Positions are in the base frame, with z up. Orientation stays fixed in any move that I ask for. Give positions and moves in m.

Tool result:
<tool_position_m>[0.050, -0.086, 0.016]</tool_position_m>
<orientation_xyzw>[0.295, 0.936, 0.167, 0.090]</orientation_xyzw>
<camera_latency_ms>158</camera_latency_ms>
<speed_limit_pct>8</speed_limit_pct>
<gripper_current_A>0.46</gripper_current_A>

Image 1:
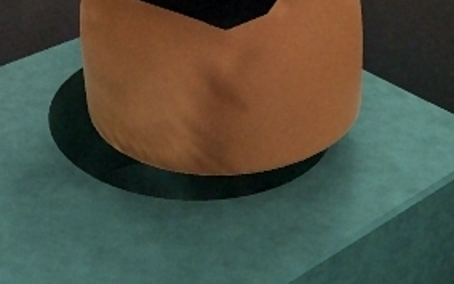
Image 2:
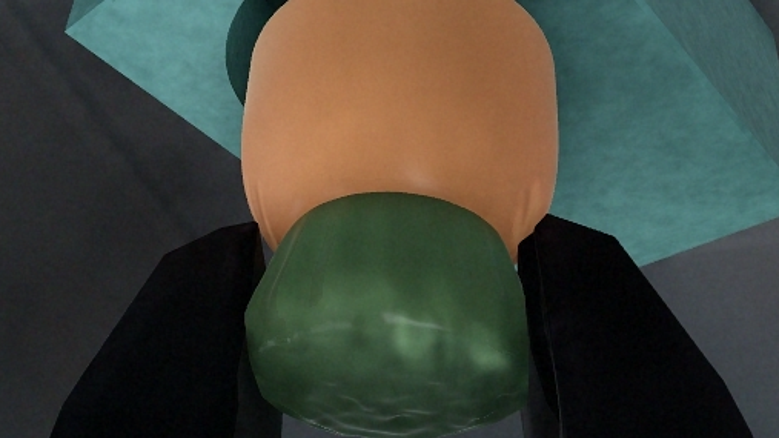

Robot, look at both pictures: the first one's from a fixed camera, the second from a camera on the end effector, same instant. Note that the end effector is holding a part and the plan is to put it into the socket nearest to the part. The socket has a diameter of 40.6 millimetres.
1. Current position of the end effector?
[0.050, -0.086, 0.016]
